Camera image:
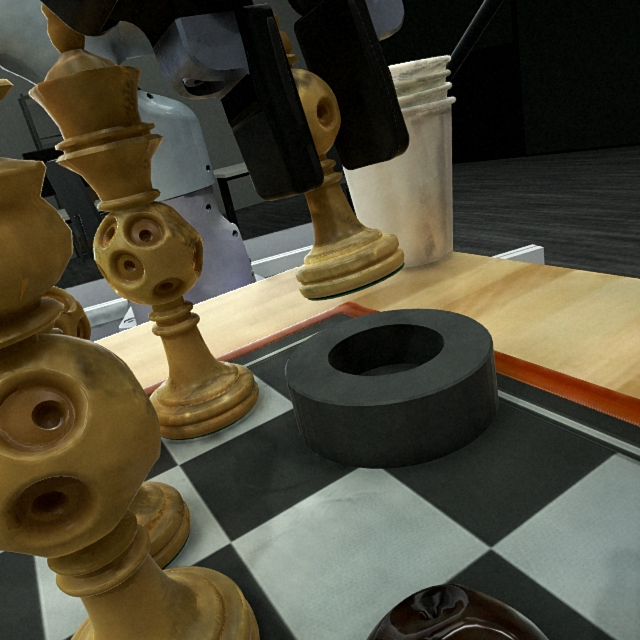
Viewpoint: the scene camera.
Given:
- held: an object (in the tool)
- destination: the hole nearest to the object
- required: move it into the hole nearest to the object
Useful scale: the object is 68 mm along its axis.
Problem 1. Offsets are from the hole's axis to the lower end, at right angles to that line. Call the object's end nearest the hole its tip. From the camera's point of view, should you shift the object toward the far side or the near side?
The far side
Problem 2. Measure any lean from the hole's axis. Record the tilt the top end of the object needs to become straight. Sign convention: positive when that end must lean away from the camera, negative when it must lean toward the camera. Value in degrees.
-5°
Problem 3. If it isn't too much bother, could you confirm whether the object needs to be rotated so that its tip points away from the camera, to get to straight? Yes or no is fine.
Yes
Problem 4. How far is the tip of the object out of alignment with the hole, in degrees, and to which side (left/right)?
8 degrees, right
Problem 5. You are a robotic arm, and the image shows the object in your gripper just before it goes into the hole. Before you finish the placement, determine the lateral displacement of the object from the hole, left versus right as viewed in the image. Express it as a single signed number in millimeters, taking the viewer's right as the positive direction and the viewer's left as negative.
-5.0 mm
